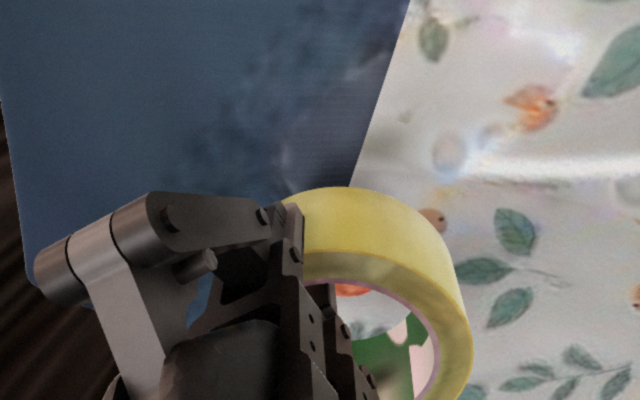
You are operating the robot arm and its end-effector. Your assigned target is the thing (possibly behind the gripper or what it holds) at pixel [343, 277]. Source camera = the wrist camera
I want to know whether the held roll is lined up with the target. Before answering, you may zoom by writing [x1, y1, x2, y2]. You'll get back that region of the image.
[140, 40, 500, 400]
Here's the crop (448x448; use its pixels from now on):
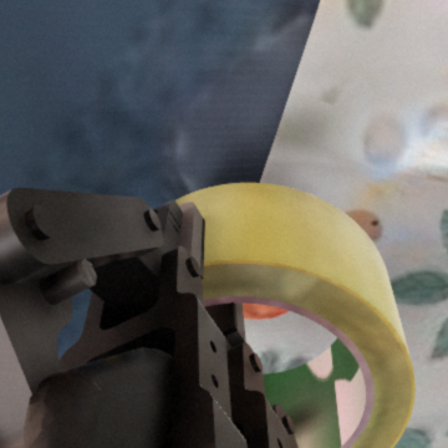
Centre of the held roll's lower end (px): (251, 302)
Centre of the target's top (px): (252, 295)
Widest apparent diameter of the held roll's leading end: 272 px
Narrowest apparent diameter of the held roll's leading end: 217 px
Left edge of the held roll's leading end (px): (118, 283)
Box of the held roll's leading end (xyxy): [118, 182, 389, 399]
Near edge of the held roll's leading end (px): (273, 183)
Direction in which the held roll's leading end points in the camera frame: [0.08, -0.48, 0.88]
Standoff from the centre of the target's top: 4.3 mm
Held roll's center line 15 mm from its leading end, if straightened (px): (247, 327)
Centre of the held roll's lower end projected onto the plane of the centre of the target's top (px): (252, 295)
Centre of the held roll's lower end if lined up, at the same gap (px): (251, 302)

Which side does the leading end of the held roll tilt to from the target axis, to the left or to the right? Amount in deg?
Left, 4 degrees
